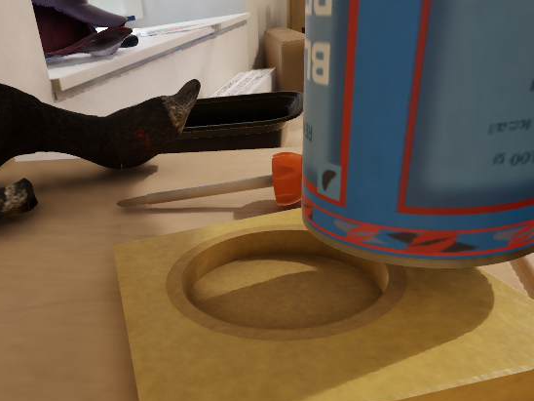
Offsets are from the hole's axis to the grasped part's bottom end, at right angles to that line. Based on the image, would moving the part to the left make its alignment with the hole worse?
No
